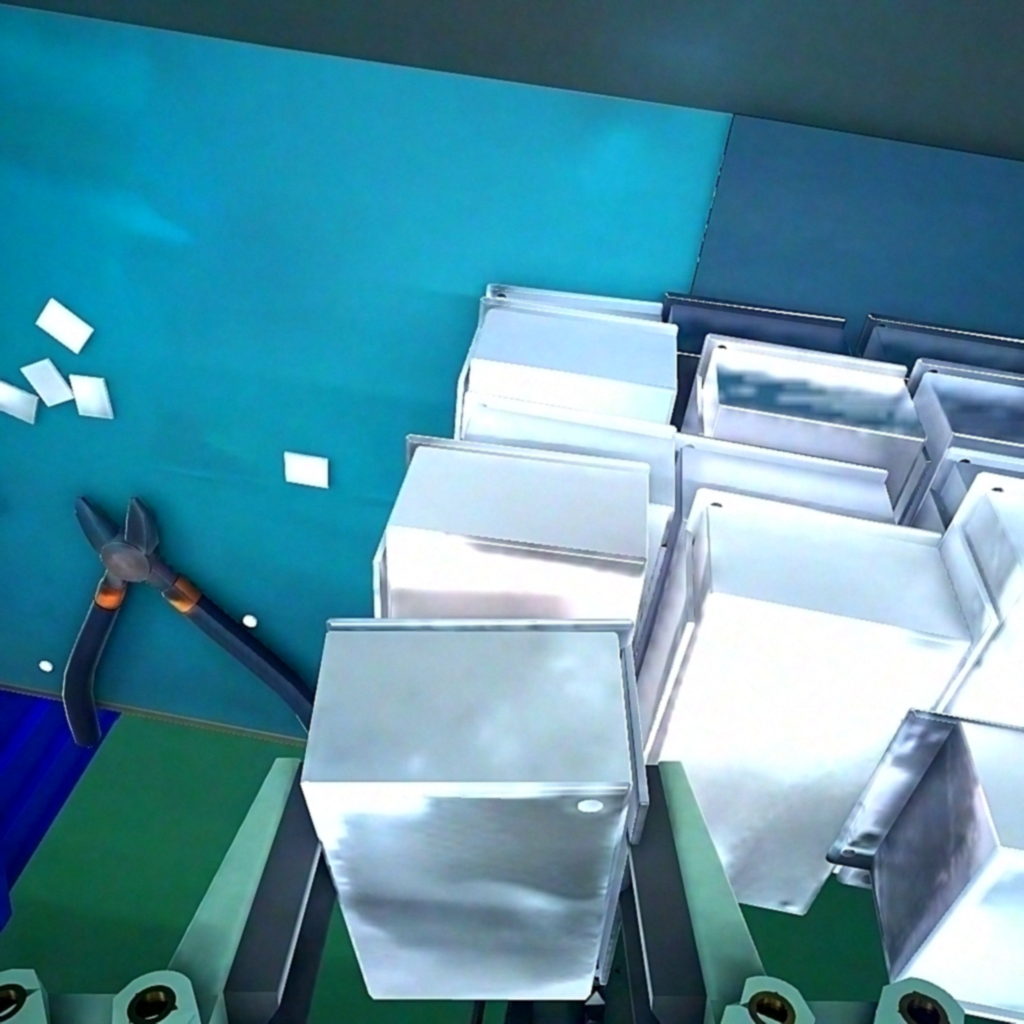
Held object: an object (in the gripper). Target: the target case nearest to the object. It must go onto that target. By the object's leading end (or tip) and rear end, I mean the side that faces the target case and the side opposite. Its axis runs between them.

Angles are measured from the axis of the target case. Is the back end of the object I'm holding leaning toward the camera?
No.

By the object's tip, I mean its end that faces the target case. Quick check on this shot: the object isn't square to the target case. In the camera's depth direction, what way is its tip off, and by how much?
Toward the camera, 8°

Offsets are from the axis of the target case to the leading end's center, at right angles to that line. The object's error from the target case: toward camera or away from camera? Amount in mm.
Away from camera, 2 mm.

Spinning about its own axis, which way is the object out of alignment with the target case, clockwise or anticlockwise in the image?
It's out anticlockwise.

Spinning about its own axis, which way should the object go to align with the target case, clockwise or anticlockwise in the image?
It should go clockwise.

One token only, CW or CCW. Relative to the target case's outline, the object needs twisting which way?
CW

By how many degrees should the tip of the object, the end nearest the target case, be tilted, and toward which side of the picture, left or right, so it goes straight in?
9° to the right

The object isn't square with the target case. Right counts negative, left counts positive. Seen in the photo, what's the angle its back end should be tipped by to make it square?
9°

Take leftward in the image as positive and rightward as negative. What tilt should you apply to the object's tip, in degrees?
-9°

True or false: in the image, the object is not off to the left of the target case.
True

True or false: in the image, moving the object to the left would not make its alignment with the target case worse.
True

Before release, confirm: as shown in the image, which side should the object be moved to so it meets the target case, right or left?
Left
